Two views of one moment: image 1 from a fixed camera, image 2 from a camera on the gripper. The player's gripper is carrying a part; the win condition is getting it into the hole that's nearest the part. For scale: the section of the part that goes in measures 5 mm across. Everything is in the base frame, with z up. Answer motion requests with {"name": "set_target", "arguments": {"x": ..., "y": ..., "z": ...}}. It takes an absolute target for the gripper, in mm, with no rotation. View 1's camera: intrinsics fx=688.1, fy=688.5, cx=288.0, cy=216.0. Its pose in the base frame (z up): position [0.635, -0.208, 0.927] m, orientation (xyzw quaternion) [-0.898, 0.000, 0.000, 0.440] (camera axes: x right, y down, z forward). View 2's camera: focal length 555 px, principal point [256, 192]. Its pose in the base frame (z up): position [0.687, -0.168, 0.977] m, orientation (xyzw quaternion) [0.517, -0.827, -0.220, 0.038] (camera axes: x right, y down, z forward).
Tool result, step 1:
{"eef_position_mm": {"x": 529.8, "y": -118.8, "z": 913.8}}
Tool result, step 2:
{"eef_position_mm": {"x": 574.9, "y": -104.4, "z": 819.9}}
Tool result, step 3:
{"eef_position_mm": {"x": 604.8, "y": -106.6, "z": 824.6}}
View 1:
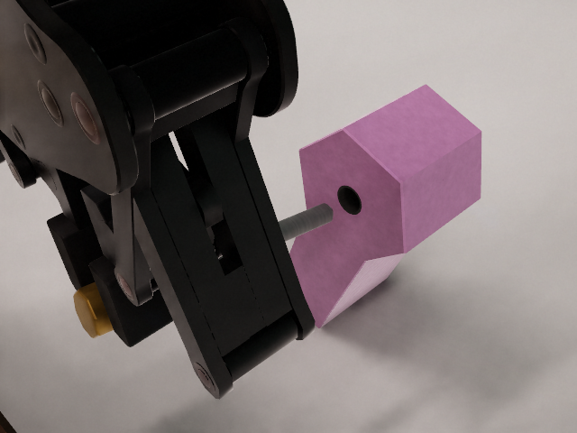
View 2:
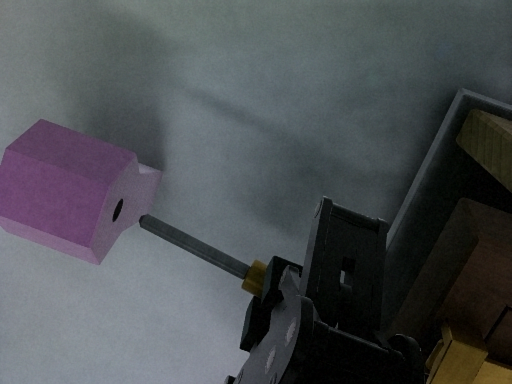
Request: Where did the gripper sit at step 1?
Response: {"x": 529.8, "y": -118.8, "z": 913.8}
